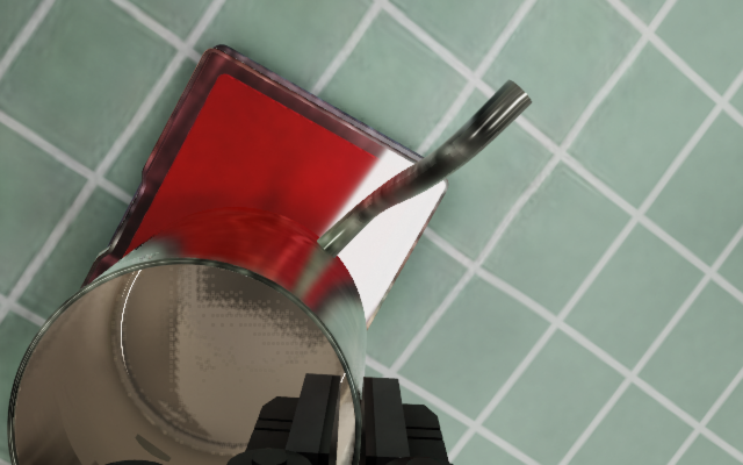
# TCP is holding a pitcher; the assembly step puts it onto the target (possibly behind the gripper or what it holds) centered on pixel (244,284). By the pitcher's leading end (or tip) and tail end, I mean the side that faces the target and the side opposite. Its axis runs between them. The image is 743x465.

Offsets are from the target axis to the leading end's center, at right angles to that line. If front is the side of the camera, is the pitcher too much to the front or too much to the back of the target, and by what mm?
Too much to the back, 6 mm.

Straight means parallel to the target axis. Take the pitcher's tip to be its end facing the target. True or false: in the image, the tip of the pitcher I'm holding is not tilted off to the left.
True

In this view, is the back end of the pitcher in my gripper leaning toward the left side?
Yes

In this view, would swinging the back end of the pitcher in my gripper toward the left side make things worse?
Yes

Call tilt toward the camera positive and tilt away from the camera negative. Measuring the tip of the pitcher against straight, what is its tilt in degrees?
-7.8°

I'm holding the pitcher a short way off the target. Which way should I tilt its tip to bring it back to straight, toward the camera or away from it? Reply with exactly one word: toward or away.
toward

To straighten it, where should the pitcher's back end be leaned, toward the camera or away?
It should be leaned away from the camera.

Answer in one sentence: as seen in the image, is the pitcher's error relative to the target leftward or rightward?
Its error is leftward.

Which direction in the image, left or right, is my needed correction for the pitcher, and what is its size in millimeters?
Right, 3 mm
